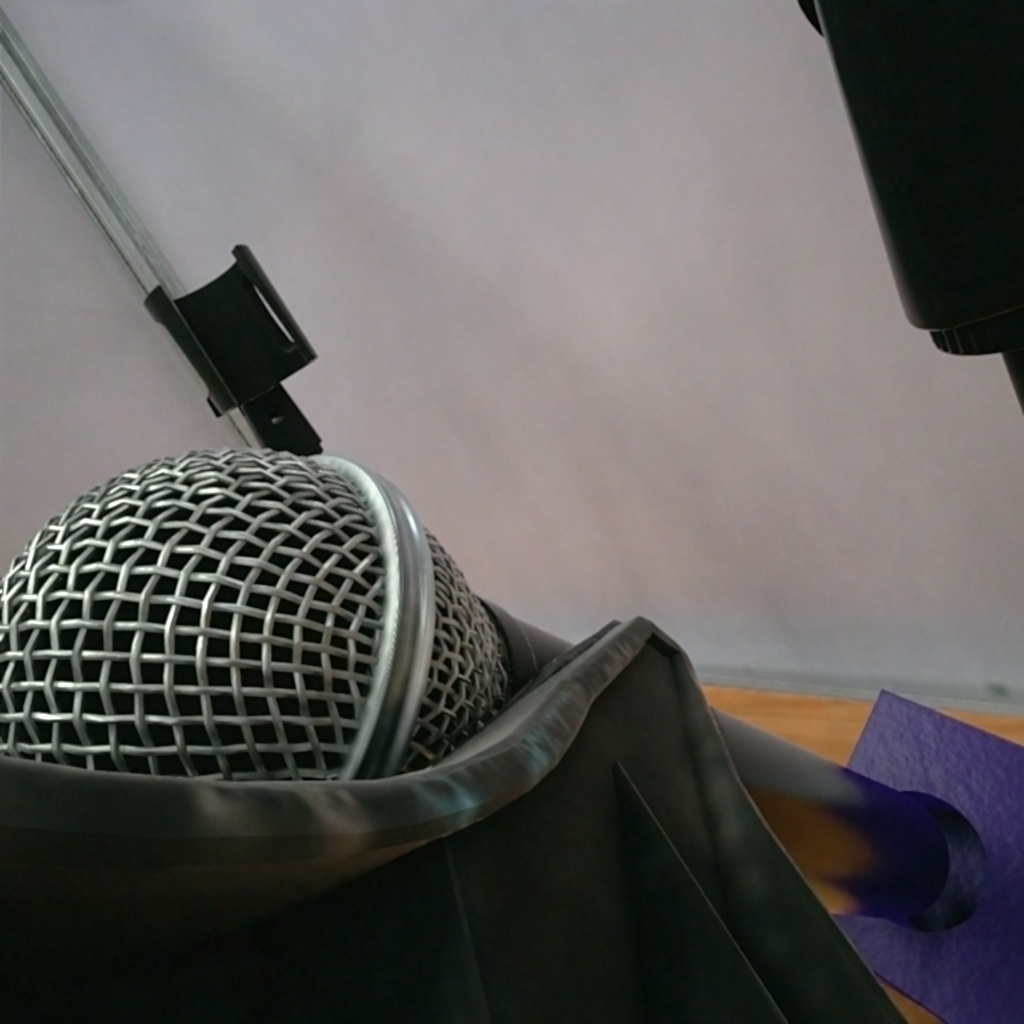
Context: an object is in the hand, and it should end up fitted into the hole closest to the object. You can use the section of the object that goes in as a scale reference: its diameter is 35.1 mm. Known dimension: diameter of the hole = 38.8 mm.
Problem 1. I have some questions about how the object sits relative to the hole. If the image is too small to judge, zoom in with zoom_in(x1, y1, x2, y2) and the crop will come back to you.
zoom_in(650, 660, 1010, 1020)
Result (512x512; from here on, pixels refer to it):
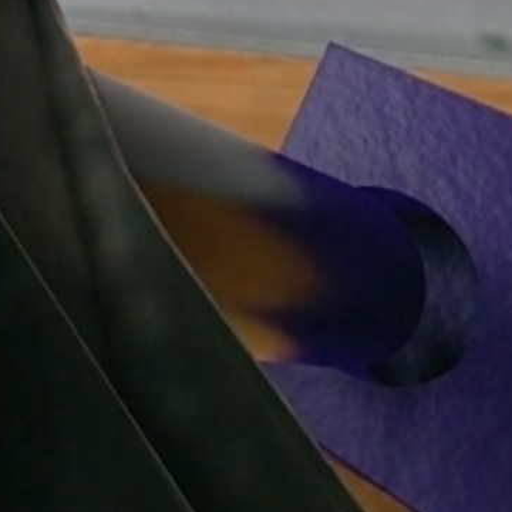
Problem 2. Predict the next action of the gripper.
Swing the object's tail end 3.3° toward the top of the picture, pivoting on its leading end. Shift the object 2.0 mm toward the top of the picture and 3.0 mm nearer to the camera. Then guide it straight in.
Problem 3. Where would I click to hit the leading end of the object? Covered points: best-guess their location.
[331, 271]
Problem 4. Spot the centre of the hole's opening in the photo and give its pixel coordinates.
[376, 281]
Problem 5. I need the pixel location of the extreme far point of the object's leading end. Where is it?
[248, 231]
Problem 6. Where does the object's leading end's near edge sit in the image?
[423, 316]
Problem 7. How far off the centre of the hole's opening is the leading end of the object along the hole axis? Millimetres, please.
16.4 mm
